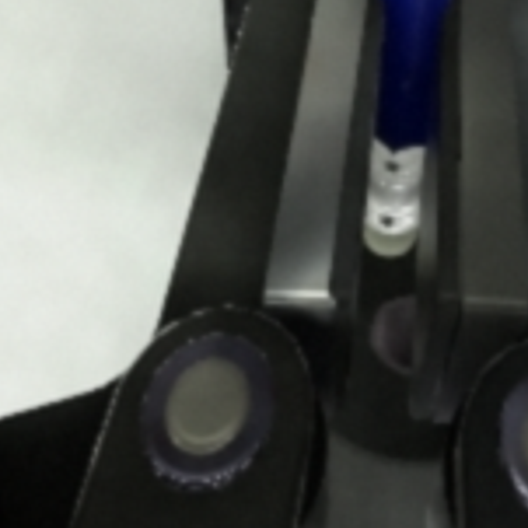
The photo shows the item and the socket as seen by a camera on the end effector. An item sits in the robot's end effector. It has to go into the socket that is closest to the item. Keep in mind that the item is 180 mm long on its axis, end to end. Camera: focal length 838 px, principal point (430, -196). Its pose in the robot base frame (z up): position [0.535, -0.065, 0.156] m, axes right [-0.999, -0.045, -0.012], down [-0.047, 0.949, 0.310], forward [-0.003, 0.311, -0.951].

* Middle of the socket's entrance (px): (414, 333)
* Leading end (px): (388, 242)
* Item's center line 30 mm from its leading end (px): (411, 25)
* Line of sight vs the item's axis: 38°
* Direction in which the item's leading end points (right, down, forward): [-0.09, 0.91, 0.41]
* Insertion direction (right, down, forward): [-0.07, 0.95, 0.31]
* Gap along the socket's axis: 8.9 mm
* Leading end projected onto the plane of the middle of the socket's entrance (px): (383, 303)
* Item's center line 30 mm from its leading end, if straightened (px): (405, 5)

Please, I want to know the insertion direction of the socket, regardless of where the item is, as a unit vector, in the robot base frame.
[0.03, 1.00, 0.00]

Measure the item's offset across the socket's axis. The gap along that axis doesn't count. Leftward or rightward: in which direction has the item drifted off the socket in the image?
Leftward

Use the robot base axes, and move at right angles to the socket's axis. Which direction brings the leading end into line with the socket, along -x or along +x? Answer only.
-x

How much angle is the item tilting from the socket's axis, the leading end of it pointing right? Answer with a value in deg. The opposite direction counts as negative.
-1

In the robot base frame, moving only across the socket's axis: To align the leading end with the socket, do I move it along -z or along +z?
+z

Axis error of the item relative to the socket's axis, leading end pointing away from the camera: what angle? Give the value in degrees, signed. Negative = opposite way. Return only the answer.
6

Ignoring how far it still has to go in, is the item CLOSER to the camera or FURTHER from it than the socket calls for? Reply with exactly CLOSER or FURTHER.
FURTHER

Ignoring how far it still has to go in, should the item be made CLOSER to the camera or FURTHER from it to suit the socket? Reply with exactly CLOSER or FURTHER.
CLOSER
